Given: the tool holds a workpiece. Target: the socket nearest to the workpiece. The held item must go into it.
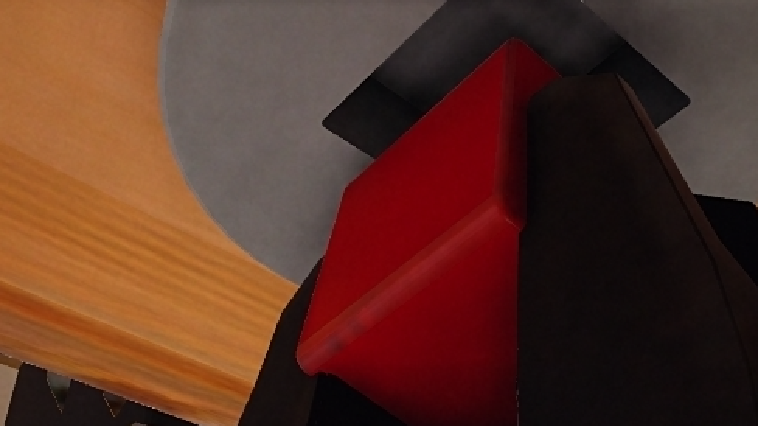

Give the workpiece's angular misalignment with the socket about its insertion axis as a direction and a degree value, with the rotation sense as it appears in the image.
anticlockwise 2.3 deg

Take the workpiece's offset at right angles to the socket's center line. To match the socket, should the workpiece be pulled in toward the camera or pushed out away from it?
Pulled in

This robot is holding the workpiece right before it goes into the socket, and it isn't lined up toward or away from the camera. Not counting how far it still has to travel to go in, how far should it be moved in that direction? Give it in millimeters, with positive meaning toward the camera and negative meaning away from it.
+5.3 mm

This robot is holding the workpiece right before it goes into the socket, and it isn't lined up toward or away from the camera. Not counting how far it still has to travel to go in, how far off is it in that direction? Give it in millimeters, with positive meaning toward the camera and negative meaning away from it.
-5.3 mm

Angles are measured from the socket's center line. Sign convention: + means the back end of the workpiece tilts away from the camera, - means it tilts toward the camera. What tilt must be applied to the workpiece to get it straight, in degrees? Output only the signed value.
+9.0

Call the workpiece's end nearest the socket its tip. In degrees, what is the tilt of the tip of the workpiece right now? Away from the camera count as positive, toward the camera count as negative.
+9.0°

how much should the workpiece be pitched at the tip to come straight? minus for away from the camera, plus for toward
+9.0°

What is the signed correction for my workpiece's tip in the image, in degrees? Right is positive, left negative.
-10.0°

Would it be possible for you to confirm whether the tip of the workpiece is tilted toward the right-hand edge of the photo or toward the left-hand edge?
It is tilted toward the right-hand edge.

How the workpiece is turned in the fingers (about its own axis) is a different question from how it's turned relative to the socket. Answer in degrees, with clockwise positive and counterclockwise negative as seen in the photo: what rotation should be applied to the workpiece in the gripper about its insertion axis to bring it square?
+2.3°

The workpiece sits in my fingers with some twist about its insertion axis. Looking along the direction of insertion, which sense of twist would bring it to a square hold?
Clockwise

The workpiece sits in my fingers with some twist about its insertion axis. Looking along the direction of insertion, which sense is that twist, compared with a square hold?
Counterclockwise

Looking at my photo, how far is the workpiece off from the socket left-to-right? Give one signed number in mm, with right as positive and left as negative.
-1.1 mm

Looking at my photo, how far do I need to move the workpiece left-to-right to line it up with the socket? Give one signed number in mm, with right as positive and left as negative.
+1.1 mm

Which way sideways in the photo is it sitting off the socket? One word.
left
